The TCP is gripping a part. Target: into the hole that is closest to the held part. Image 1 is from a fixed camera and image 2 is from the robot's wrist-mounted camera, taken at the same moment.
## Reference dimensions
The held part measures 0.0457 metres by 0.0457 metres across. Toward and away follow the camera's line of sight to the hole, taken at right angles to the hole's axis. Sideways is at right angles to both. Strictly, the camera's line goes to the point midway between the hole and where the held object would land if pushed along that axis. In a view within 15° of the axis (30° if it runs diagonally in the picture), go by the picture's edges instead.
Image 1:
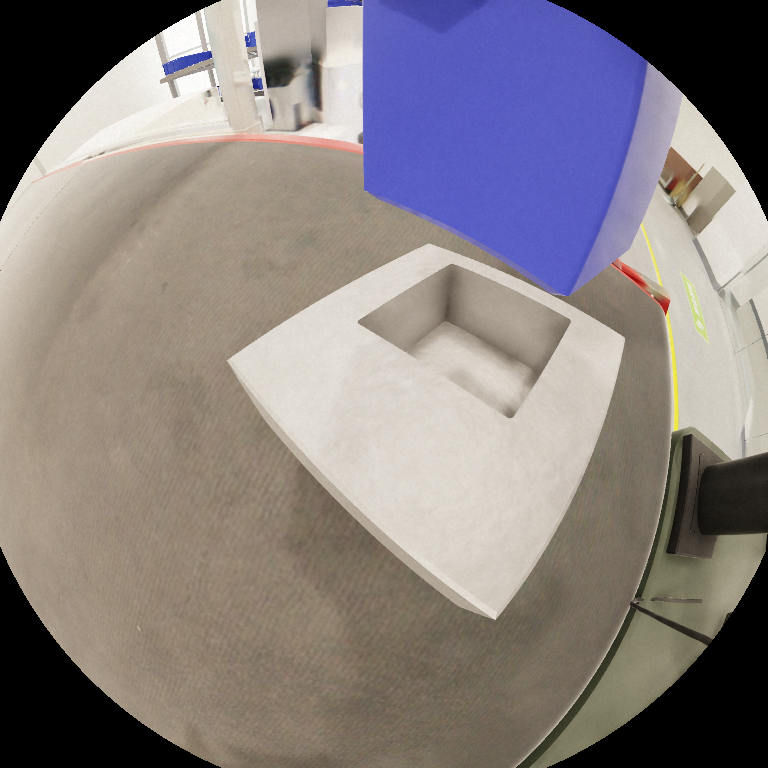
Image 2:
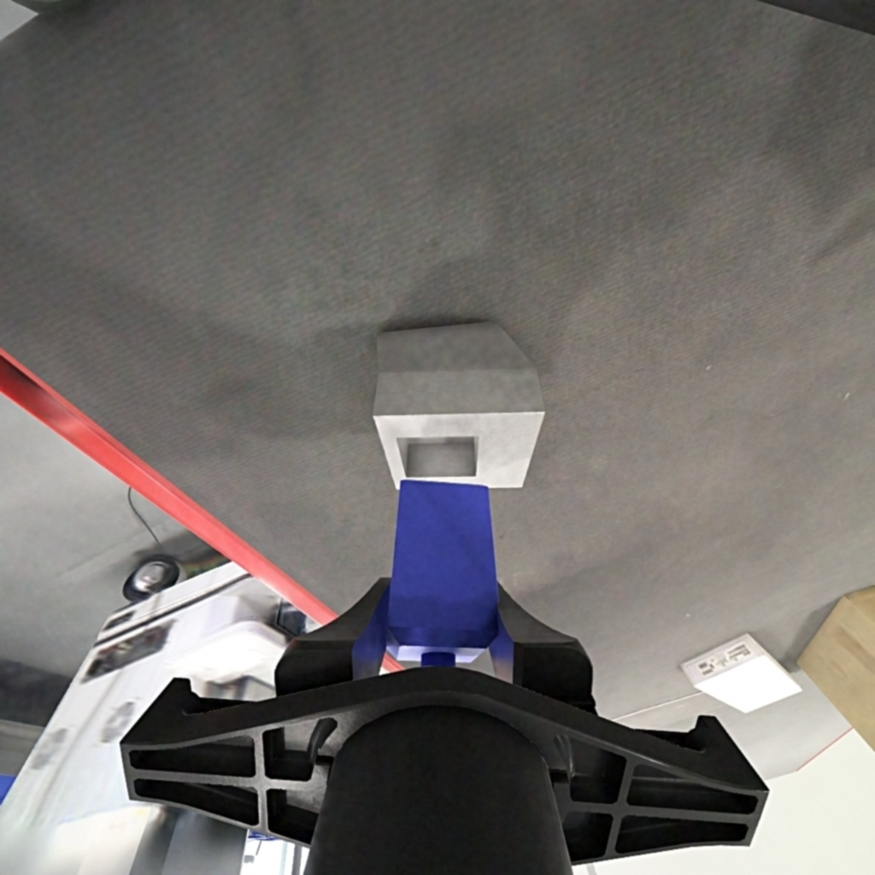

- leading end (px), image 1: (512, 216)
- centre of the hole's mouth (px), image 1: (475, 318)
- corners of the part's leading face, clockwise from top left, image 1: (365, 197), (489, 182), (624, 254), (558, 306)
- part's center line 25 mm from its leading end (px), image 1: (536, 108)
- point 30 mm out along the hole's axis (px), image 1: (493, 216)
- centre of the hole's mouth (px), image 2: (439, 458)
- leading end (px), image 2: (439, 501)
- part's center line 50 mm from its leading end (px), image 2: (438, 594)
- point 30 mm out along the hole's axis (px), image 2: (438, 503)
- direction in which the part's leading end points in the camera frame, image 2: [0.01, -0.77, 0.64]
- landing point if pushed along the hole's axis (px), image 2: (439, 454)
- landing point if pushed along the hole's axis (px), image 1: (488, 326)

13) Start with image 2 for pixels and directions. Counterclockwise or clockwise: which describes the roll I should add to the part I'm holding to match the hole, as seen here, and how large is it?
Counterclockwise, 9.7°.

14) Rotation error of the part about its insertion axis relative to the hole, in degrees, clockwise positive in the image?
+9.7

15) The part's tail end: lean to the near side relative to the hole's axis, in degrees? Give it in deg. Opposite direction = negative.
5.0

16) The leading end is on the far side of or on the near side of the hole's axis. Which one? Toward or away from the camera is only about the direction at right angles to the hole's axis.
near side

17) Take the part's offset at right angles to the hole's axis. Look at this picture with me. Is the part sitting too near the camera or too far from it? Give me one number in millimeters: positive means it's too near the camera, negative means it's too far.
+4.8 mm

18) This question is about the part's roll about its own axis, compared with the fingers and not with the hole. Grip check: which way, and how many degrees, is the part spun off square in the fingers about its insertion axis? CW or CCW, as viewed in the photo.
CW 8.0°

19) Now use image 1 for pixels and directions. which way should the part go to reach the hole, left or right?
left
